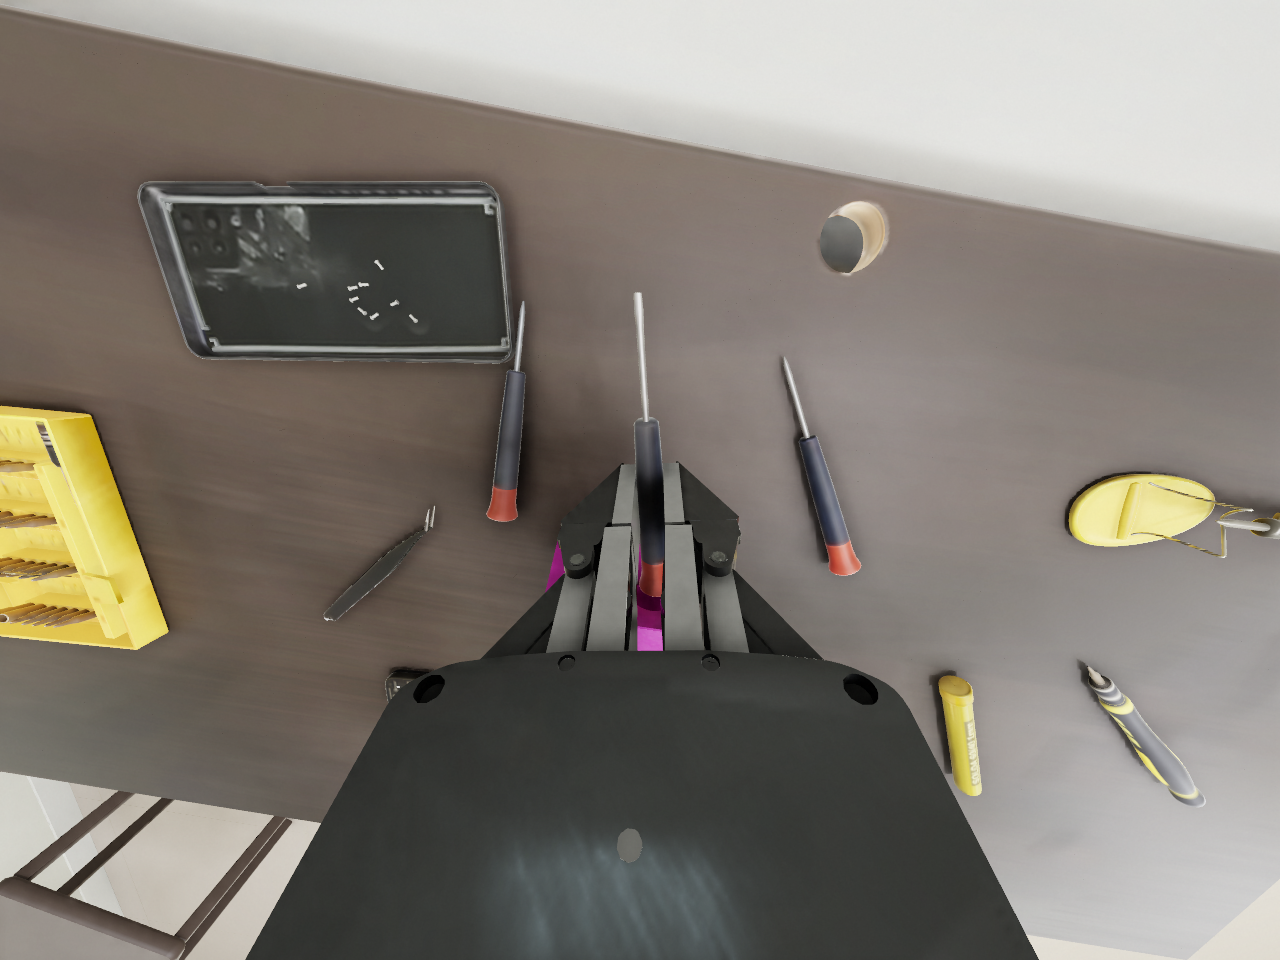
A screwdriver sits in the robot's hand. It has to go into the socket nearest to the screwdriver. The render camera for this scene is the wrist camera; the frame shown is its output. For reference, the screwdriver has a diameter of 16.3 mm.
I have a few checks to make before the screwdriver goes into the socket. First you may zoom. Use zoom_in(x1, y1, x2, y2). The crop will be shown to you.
zoom_in(590, 480, 750, 640)
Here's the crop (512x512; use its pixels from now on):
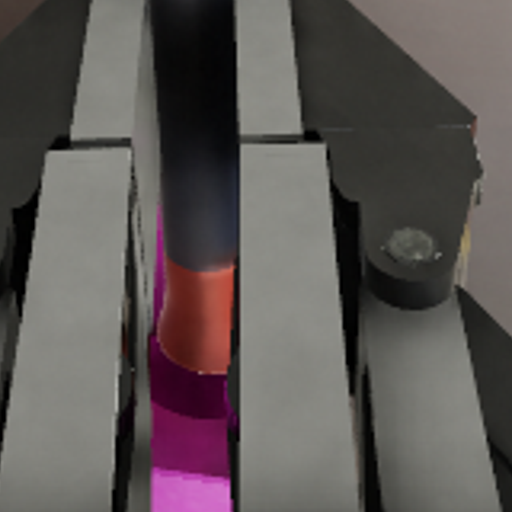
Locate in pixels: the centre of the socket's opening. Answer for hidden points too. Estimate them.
[188, 375]
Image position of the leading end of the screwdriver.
[214, 333]
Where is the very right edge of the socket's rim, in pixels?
[250, 397]
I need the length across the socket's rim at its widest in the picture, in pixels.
130 px
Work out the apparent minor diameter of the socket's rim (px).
75 px
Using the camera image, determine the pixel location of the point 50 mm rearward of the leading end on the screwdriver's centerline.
[194, 38]
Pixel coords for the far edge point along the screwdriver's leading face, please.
[222, 293]
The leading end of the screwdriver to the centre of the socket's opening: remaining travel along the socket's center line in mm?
3 mm
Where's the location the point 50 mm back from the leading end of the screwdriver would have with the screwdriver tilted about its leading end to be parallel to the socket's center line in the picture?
[315, 14]
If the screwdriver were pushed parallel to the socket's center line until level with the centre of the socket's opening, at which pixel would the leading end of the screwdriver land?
[208, 352]
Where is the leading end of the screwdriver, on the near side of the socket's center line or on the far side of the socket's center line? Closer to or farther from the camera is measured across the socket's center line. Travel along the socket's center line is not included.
Far side
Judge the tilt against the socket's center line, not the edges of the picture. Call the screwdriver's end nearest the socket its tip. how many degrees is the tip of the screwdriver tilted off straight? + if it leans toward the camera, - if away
-16.0°
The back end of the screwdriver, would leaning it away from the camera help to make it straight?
Yes
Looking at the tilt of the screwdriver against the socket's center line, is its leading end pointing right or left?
Right
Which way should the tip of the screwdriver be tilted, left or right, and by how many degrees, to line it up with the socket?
Left, 15.4 degrees
